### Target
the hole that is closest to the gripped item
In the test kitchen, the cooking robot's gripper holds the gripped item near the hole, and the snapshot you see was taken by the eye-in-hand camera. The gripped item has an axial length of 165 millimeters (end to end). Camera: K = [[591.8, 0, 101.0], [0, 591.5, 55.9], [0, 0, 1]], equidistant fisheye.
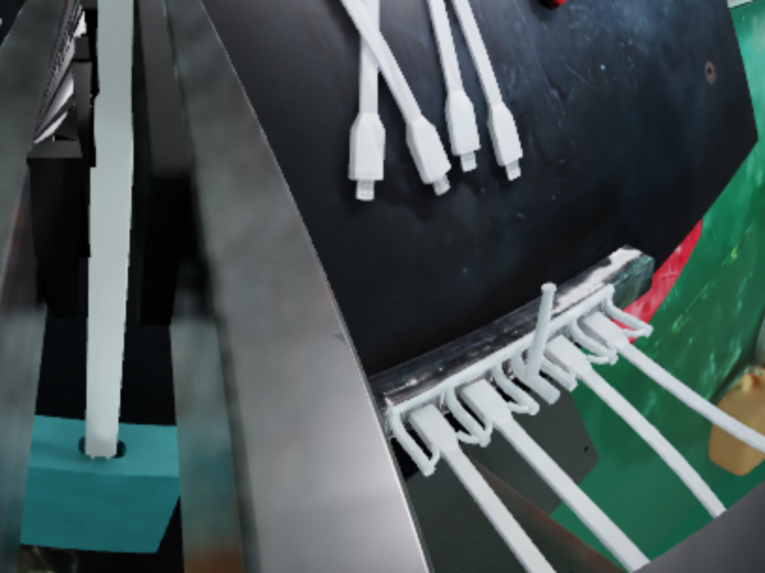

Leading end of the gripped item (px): [100, 457]
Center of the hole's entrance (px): [102, 446]
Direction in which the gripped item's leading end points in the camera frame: [0.00, 0.97, 0.23]
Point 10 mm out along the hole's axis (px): [107, 420]
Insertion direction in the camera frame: [-0.12, 0.96, 0.24]
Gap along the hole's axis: 0.7 mm
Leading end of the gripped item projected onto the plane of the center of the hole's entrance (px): [100, 459]
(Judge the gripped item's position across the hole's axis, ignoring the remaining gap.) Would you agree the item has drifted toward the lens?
Yes
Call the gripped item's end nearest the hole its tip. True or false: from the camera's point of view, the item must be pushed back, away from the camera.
True
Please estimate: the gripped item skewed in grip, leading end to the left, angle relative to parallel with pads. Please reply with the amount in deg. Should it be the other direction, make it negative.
-1
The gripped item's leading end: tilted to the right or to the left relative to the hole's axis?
Right
